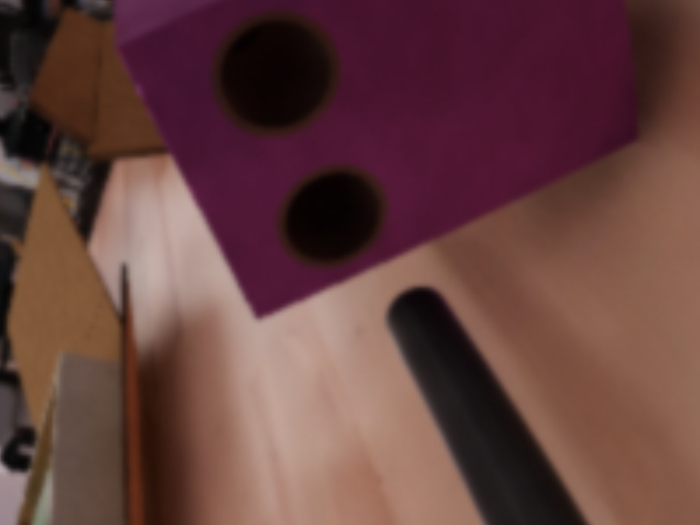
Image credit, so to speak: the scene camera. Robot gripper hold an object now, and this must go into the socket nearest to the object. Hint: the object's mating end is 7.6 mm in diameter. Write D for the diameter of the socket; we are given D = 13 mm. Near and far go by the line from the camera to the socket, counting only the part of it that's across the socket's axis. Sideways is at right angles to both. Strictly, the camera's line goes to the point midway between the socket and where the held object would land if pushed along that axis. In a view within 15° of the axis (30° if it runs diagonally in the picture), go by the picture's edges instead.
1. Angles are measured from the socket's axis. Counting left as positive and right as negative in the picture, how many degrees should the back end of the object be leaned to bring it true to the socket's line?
-2°
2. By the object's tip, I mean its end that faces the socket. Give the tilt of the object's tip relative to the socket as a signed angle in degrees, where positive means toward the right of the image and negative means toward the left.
+2°
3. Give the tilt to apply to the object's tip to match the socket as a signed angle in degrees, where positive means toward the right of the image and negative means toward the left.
-2°
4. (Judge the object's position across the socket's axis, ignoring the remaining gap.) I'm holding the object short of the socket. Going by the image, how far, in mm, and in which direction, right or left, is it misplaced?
2.0 mm, right
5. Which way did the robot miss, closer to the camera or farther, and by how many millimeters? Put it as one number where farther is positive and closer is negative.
+3.6 mm
